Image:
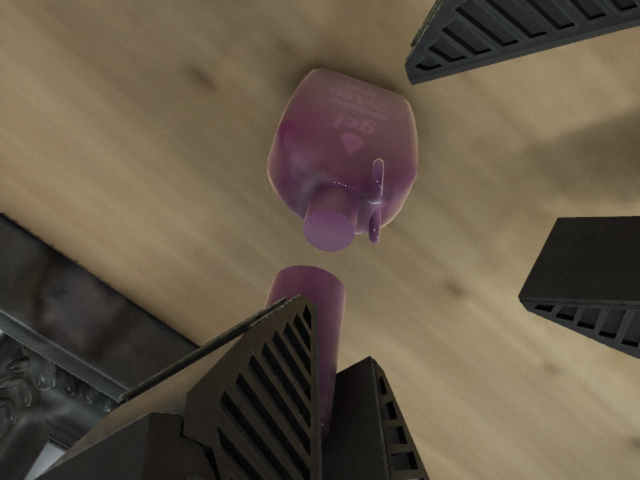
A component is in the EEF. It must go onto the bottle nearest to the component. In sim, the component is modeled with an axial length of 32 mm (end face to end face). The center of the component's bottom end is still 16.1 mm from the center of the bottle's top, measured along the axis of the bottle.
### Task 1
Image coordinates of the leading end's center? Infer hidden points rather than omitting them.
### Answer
(309, 288)
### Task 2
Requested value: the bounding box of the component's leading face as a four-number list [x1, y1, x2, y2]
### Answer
[272, 262, 346, 311]
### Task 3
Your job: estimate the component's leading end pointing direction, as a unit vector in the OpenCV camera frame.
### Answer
[0.16, -0.71, 0.68]
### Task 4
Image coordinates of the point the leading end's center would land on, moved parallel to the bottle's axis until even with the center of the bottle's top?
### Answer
(319, 240)
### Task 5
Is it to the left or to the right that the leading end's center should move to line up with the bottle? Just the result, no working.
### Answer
right
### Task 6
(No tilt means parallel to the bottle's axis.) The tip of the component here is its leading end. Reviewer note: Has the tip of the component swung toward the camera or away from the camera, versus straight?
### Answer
The tip has swung 9° toward the camera.
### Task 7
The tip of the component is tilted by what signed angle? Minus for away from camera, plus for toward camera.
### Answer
+9°
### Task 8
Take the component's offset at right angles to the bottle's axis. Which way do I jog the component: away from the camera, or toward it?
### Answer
toward
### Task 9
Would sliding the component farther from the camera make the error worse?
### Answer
Yes
